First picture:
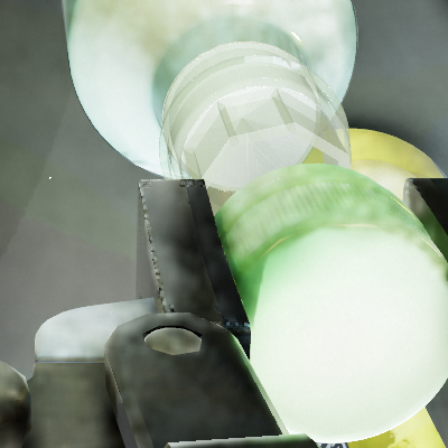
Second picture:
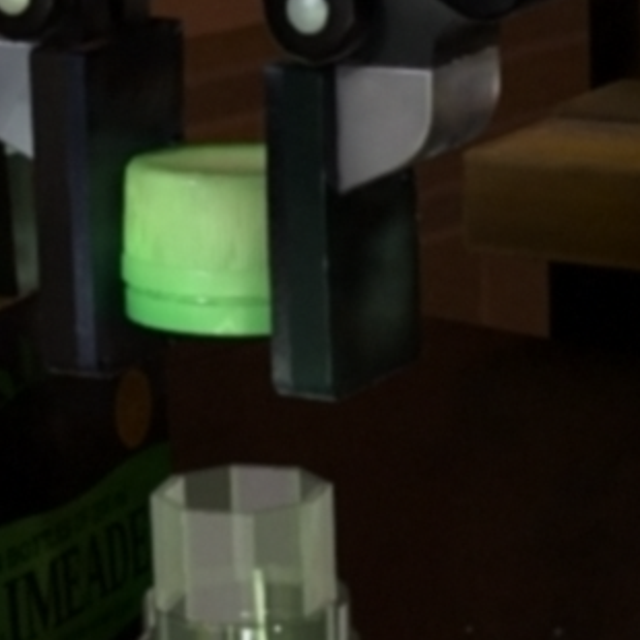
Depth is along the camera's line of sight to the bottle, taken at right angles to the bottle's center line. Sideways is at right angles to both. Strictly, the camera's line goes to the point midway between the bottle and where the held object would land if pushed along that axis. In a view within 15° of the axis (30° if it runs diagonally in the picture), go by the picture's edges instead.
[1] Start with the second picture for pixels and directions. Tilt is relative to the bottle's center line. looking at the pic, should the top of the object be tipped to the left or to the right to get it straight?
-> left
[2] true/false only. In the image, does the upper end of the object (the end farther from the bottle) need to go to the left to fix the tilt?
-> true
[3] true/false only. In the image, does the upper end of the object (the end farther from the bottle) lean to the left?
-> false
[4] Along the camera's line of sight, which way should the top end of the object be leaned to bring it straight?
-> Toward the camera
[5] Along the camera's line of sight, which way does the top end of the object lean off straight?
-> Away from the camera
